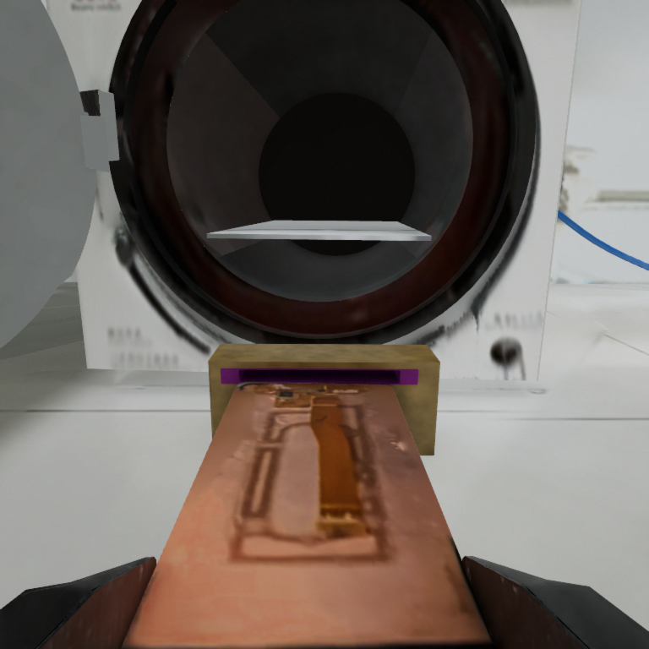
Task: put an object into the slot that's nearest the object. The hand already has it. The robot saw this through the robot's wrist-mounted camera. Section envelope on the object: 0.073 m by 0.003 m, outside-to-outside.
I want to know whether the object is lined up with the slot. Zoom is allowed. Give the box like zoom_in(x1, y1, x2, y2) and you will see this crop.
zoom_in(160, 299, 510, 649)
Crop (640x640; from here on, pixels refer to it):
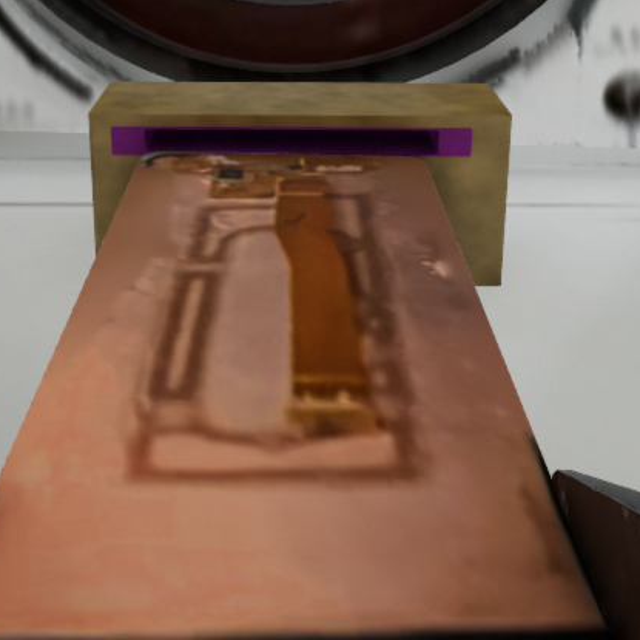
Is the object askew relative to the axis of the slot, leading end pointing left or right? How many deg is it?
0.4° left
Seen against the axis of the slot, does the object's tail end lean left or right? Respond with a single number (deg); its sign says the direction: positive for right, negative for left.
0.4
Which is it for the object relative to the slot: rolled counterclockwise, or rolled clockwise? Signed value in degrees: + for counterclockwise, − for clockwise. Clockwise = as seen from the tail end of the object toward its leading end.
-1.0
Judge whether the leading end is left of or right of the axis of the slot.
left
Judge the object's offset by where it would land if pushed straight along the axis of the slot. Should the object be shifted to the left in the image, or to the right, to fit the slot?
It should be shifted to the right.
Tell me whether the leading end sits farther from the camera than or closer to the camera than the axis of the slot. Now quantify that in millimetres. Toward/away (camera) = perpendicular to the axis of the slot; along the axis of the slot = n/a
4.4 mm farther
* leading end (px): [283, 158]
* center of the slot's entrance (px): [291, 141]
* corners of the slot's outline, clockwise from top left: [144, 129], [439, 130], [438, 154], [145, 152]
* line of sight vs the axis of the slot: 19.8°
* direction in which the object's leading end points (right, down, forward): [-0.01, -0.24, 0.97]
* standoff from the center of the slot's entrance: 0.9 mm
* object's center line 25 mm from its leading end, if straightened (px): [281, 197]
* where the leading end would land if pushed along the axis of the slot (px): [283, 157]
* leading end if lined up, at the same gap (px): [291, 142]
